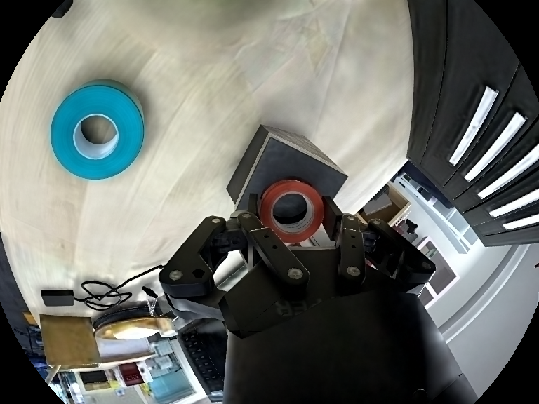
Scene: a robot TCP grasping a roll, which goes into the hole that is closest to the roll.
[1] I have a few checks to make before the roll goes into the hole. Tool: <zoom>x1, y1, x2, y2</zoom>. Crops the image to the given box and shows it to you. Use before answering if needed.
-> <zoom>220, 140, 320, 240</zoom>
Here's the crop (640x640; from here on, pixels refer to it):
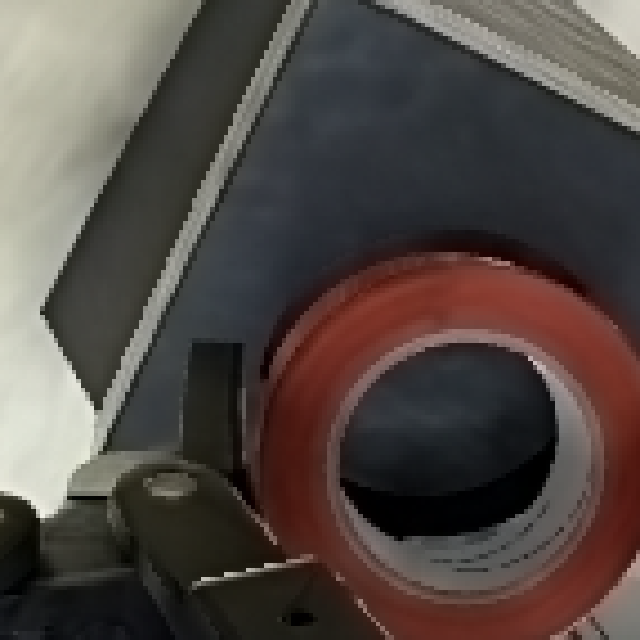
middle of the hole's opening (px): (439, 392)
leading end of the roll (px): (444, 436)
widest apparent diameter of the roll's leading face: 369 px
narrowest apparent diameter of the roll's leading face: 358 px
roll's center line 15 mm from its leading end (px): (461, 460)
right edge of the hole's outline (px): (612, 348)
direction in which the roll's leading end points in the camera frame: [-0.05, -0.17, 0.98]
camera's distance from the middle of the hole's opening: 19.0 cm
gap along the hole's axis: 14 mm
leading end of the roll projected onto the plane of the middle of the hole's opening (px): (432, 387)

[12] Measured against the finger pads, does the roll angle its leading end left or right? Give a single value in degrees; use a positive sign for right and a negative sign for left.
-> 1

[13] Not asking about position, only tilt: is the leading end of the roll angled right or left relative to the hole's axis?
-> left

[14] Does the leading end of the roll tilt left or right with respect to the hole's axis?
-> left

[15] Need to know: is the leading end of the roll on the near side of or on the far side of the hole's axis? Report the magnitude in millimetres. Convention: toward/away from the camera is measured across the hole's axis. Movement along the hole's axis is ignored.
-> near side, 1 mm

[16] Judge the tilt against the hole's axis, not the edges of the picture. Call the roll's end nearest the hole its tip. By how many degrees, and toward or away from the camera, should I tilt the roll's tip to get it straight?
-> 19 degrees, toward the camera.
